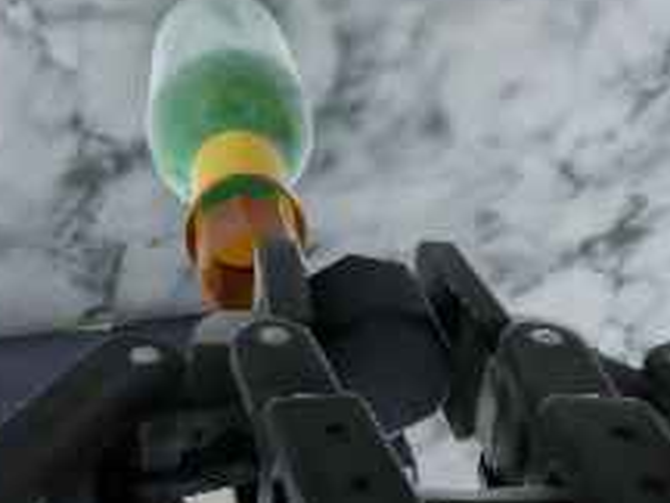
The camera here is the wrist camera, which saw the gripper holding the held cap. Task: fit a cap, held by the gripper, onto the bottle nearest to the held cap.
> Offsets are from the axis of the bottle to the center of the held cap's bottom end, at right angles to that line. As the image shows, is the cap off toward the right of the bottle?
Yes
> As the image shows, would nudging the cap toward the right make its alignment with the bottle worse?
Yes
